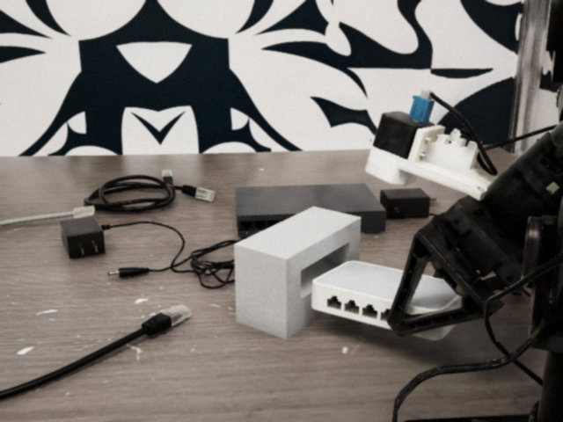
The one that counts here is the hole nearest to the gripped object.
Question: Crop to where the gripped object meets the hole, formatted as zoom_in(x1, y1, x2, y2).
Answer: zoom_in(250, 140, 480, 370)
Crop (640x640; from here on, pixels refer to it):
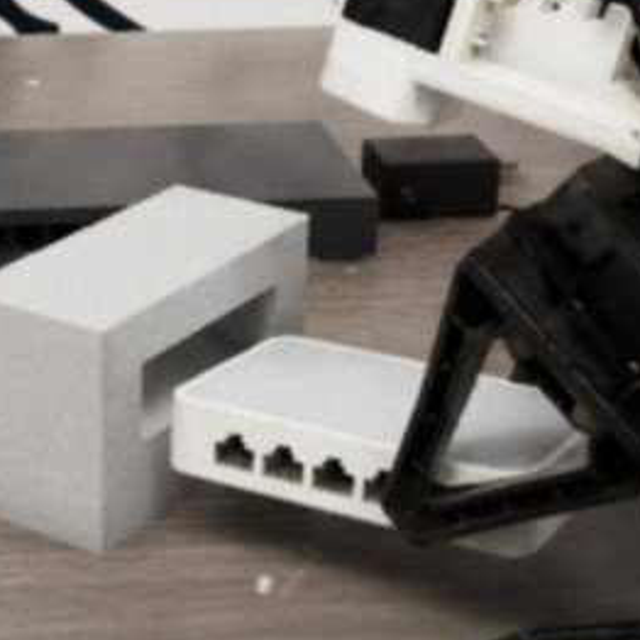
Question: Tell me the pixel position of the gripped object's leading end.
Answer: [222, 397]
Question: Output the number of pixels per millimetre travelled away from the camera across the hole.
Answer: 1.7
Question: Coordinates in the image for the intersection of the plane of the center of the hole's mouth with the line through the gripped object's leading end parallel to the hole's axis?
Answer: [201, 390]
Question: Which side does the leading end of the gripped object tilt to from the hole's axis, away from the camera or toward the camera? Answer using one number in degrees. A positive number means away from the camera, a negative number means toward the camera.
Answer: -1.9
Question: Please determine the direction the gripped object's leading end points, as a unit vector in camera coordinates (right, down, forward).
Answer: [-0.84, -0.15, 0.53]
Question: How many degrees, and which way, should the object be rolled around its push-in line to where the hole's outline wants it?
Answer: 5.9° counterclockwise.
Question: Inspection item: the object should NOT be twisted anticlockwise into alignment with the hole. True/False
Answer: False
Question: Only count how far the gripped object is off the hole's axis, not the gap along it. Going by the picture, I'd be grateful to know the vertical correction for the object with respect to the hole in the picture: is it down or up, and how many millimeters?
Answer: Up, 9 mm
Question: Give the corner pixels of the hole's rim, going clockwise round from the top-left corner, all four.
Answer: [141, 363], [276, 283], [273, 357], [141, 443]
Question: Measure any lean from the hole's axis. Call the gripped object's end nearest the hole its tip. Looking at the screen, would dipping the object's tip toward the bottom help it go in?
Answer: No
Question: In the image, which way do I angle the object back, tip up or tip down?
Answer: Tip up
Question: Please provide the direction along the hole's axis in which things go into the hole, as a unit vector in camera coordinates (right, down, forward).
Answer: [-0.81, -0.19, 0.56]
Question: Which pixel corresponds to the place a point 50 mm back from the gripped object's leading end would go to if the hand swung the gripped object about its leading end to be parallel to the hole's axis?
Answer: [380, 443]
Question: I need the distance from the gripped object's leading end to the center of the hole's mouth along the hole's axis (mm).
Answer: 7 mm
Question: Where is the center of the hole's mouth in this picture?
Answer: [211, 360]
